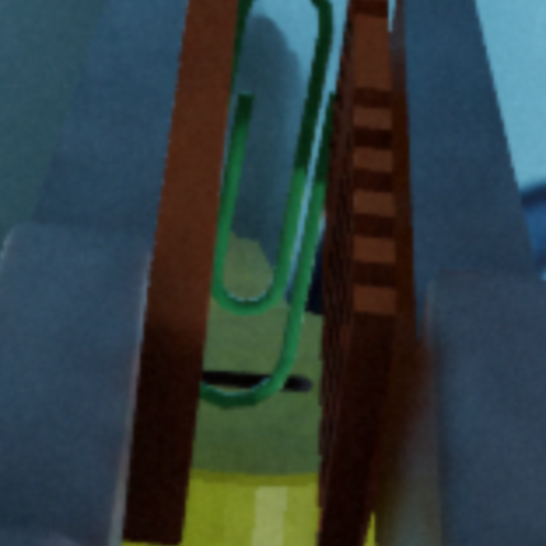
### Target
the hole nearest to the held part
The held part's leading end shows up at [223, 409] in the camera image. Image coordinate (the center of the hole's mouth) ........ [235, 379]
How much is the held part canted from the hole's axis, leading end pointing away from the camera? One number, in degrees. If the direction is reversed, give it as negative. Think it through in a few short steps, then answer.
If it were straight, the held part would be seen about 66° from end-on
It's seen about 69° from end-on
Its rear end leans 69 - 66 = 3° away from the camera, so its leading end points toward the camera
Final answer: -3

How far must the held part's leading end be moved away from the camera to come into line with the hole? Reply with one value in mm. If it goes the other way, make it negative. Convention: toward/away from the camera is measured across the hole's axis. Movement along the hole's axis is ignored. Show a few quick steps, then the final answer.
Leading end at [223, 409], hole at [235, 379]
Gap along the axis ≈ 1.5 mm
Pushed straight in, it lands at [221, 430]
Its miss has a component of 52.3 px toward the camera
Scale that way ≈ 6.28 px/mm
Offset = 52.3 / 6.28 = 8.3 mm
Final answer: 8.3

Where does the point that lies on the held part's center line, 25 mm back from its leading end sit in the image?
[290, 39]

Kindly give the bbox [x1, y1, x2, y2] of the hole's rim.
[168, 369, 302, 390]

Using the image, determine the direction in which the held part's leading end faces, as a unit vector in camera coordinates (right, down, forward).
[-0.17, 0.97, 0.15]

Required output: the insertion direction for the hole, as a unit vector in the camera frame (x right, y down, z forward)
[-0.08, 0.98, 0.21]

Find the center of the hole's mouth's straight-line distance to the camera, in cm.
15.5 cm

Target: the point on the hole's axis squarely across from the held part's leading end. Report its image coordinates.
[237, 359]
